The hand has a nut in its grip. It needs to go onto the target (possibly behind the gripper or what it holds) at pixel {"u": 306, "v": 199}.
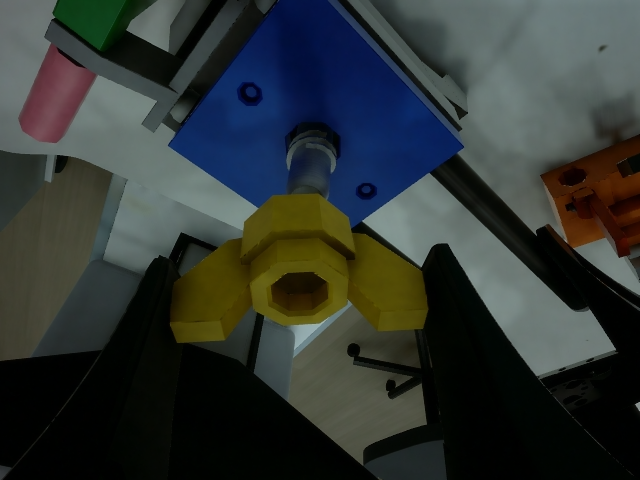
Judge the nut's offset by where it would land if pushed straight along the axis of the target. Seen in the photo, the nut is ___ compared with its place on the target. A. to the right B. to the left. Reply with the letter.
B
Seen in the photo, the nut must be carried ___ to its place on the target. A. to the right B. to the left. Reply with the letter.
A
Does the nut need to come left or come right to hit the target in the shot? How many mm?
Right, 1 mm
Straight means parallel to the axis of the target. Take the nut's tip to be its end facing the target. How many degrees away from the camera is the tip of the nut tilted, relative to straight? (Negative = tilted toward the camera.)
3.8°
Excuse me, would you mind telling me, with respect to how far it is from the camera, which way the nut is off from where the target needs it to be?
Too far from the camera
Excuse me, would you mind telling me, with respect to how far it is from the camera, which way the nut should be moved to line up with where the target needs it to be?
Nearer the camera
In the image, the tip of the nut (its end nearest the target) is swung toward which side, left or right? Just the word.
left
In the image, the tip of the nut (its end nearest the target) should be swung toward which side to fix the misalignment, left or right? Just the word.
right
